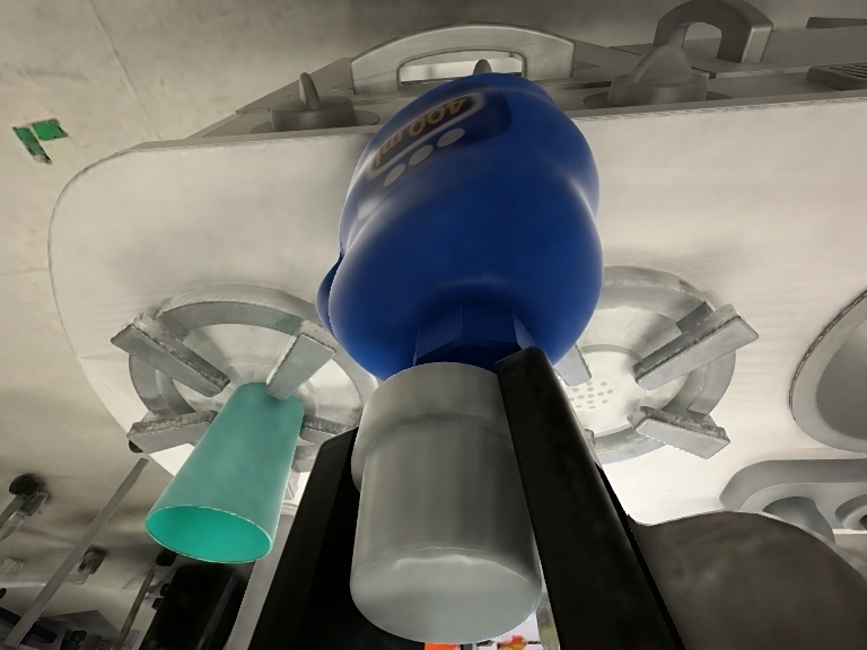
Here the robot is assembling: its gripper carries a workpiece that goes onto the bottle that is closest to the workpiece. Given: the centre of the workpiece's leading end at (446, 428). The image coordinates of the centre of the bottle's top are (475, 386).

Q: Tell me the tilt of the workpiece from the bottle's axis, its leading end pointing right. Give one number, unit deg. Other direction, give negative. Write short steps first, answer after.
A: Leading end at (446, 428)
20 mm back along its center line: (444, 566)
If it were straight, that would be at (446, 577)
The difference has a component of 0.6 px left
At about 9.26 px/mm, that's 0.6 / 9.26 = 0.1 mm
Its rear end leans asin(0.1 / 20) = 0° that way
Answer: 0

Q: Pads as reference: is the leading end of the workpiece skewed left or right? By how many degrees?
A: right, 2°

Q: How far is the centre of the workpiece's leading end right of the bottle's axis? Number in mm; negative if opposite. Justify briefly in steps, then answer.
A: Leading end at (446, 428), bottle at (475, 386)
Gap along the axis ≈ 3.9 mm
Pushed straight on, it lands at (446, 408)
Its miss has a component of 29.7 px left
Scale that way ≈ 6.6 px/mm
Offset = 29.7 / 6.6 = 4.5 mm
Answer: -4.5

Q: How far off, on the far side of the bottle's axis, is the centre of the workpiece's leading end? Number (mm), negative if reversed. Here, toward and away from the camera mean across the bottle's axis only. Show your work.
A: Leading end at (446, 428), bottle at (475, 386)
Gap along the axis ≈ 3.9 mm
Pushed straight on, it lands at (446, 408)
Its miss has a component of 21.4 px away from the camera
Scale that way ≈ 4.48 px/mm
Offset = 21.4 / 4.48 = 4.8 mm
Answer: +4.8

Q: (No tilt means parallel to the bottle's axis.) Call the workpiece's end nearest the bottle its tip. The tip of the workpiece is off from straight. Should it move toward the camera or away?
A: toward

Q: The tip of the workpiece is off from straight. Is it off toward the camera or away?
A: away
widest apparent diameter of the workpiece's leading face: 169 px
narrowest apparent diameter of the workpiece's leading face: 124 px
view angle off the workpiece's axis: 45°
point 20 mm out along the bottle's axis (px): (485, 520)
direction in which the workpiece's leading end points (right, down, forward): [0.04, -0.51, 0.86]
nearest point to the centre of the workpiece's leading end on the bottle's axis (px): (476, 406)
